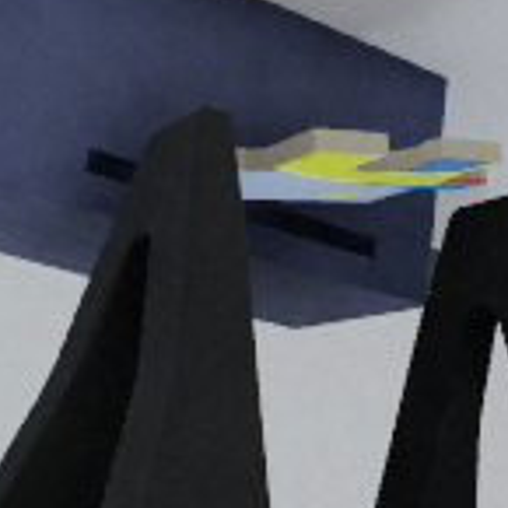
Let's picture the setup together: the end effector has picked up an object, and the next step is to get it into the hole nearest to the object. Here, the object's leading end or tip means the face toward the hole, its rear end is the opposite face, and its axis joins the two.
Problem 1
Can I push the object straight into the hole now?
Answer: Not yet. Roll the object 15.0° clockwise, as seen from its rear end. Shift the object 4 mm toward the viewer. Then guide it straight in.

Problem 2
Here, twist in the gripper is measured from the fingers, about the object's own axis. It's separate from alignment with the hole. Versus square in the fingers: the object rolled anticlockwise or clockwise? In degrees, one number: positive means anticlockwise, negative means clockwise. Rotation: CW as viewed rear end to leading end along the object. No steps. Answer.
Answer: 11.0

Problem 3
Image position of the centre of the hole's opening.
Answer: (241, 207)

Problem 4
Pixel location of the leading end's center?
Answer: (285, 191)

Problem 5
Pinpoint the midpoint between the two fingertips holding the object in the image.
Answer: (355, 164)

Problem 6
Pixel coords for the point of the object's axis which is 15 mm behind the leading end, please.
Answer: (348, 169)

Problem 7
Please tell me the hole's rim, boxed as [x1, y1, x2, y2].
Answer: [84, 147, 376, 259]

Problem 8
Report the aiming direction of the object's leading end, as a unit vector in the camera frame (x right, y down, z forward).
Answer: [-0.64, 0.16, 0.75]

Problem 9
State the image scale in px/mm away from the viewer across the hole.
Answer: 5.9

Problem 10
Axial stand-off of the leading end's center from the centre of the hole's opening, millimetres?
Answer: 6 mm

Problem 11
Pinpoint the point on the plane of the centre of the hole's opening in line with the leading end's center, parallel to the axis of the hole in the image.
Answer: (262, 199)

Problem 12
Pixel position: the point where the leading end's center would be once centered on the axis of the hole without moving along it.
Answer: (264, 198)
